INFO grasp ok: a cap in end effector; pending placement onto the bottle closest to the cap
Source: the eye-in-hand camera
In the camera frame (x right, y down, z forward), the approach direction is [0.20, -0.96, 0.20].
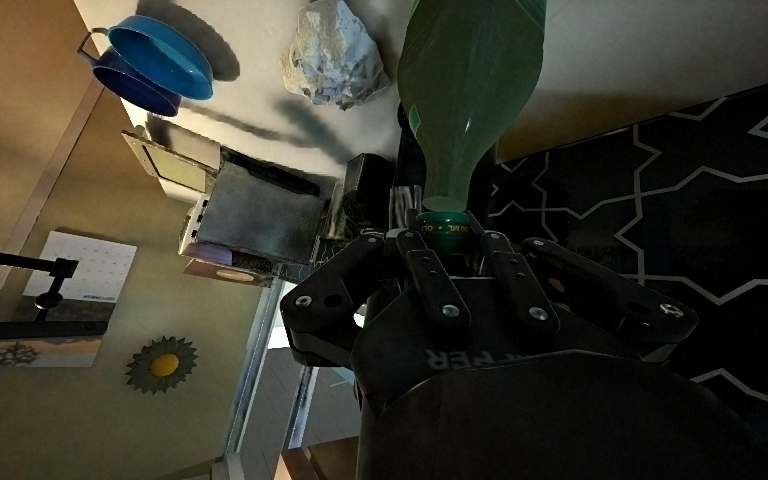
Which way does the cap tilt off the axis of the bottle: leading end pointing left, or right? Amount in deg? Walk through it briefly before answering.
Leading end at [441, 215]
20 mm back along its center line: [441, 248]
If it were straight, that would be at [436, 247]
The difference has a component of 5.0 px right
At about 1.73 px/mm, that's 5.0 / 1.73 = 2.9 mm
Its back end leans asin(2.9 / 20) = 8° that way, so its leading end points left
=> Left, 8°

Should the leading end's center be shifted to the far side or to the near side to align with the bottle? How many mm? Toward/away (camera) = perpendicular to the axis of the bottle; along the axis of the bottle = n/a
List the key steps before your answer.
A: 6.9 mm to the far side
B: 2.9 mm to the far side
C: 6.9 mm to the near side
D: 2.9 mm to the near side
Leading end at [441, 215], bottle at [443, 205]
Gap along the axis ≈ 3.9 mm
Pushed straight on, it lands at [442, 209]
Its miss has a component of 4.3 px to the far side
Scale that way ≈ 0.62 px/mm
Offset = 4.3 / 0.62 = 6.9 mm
=> C

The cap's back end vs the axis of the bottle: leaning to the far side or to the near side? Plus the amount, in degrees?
Far side, 10°

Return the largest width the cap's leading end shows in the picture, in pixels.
53 px

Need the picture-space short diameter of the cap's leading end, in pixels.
9 px

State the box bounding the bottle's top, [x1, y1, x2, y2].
[421, 196, 466, 213]

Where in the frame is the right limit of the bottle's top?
[466, 208]

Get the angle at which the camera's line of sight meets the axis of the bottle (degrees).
68°

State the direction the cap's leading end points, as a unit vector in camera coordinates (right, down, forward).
[0.02, -1.00, 0.07]
